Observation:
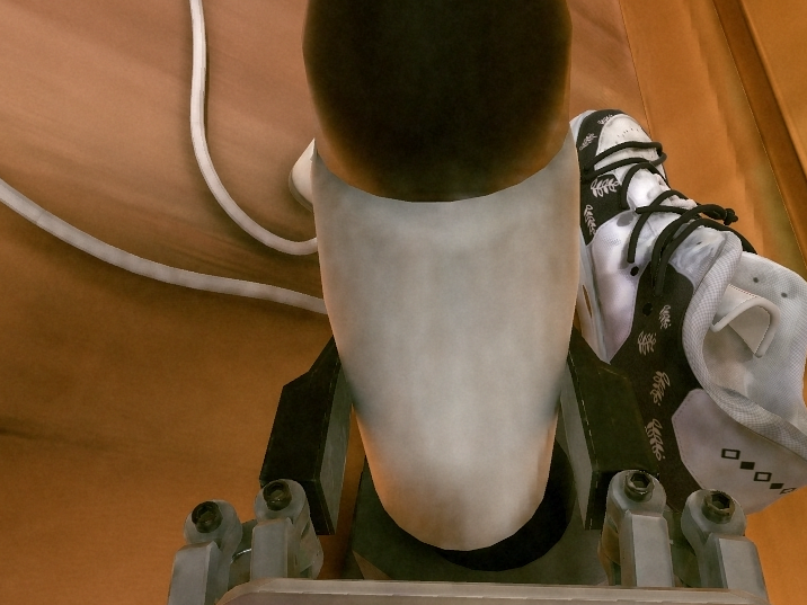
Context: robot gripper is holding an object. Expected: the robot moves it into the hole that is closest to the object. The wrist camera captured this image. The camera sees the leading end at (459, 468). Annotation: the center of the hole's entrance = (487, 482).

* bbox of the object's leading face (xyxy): [377, 398, 544, 552]
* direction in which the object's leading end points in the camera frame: [0.09, 0.67, 0.73]
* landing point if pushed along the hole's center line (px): (460, 480)
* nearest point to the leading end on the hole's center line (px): (487, 470)

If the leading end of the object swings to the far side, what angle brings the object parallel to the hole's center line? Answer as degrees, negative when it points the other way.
2

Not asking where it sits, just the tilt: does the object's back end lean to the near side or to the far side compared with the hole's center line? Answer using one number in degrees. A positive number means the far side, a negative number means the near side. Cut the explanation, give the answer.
2

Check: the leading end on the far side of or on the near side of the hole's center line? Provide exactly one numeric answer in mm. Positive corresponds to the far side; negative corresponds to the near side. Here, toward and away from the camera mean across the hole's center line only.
1

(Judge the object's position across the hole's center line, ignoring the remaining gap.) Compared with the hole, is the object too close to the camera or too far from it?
Too far
